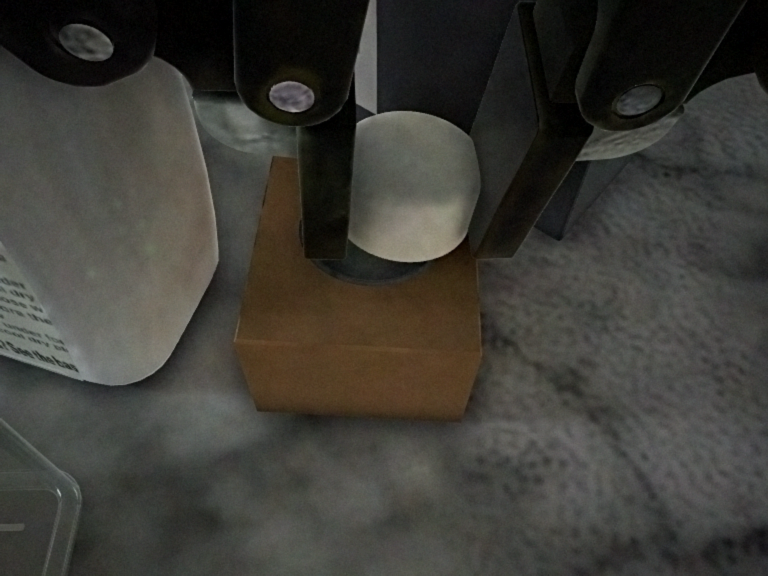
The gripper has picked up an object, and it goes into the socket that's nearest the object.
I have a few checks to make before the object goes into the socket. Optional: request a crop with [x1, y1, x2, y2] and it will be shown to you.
[270, 40, 650, 420]
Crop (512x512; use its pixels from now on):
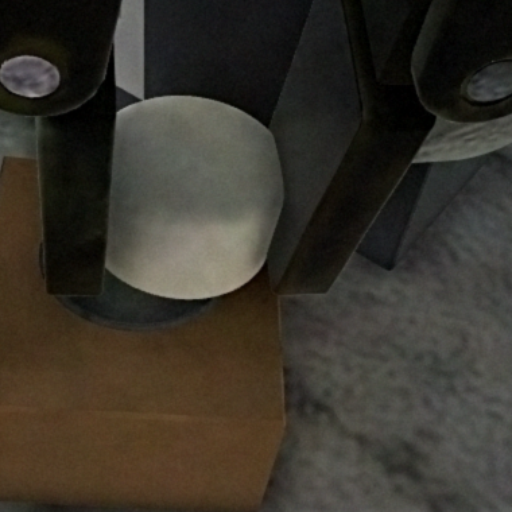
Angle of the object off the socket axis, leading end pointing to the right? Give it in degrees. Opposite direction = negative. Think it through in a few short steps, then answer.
Leading end at [177, 230]
10 mm back along its center line: [188, 176]
If it were straight, that would be at [181, 177]
The difference has a component of 6.6 px to the right
At about 8.0 px/mm, that's 6.6 / 8.0 = 0.8 mm
Its tail end leans asin(0.8 / 10) = 5° that way, so its leading end points to the left
=> -5
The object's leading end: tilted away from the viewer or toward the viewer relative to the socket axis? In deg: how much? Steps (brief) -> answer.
If it were straight, the object would be seen about 41° from end-on
It's seen about 43° from end-on
Its tail end leans 43 - 41 = 2° away from the viewer, so its leading end points toward the viewer
=> Toward, 2 degrees
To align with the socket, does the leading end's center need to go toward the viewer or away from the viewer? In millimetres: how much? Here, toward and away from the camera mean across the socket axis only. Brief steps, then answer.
Leading end at [177, 230], socket at [138, 254]
Gap along the axis ≈ 6.6 mm
Pushed straight in, it lands at [175, 261]
Its miss has a component of 5.5 px toward the viewer
Scale that way ≈ 5.48 px/mm
Offset = 5.5 / 5.48 = 1.0 mm
=> Away, 1.0 mm
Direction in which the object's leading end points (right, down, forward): [-0.11, 0.57, 0.81]
